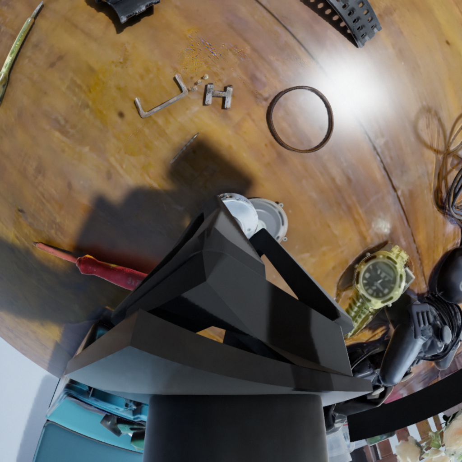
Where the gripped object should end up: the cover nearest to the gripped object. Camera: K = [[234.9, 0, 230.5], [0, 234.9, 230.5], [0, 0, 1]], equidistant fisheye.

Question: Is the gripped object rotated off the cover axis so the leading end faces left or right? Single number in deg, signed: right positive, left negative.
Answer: -7

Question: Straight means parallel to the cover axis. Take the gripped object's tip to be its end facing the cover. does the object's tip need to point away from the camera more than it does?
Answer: yes

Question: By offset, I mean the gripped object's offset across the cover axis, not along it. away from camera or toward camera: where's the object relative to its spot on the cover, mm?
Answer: toward camera, 12.8 mm

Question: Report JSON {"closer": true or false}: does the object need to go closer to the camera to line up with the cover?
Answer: {"closer": false}

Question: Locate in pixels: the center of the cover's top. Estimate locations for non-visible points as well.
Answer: (255, 229)

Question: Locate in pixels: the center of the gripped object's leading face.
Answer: (228, 218)

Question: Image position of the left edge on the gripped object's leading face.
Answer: (200, 224)

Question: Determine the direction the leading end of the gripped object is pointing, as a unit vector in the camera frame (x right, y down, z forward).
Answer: [-0.16, -0.51, 0.84]

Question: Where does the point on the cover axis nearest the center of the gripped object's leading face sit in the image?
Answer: (256, 232)

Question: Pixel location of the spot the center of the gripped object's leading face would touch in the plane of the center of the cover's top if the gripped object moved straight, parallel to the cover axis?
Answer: (228, 216)
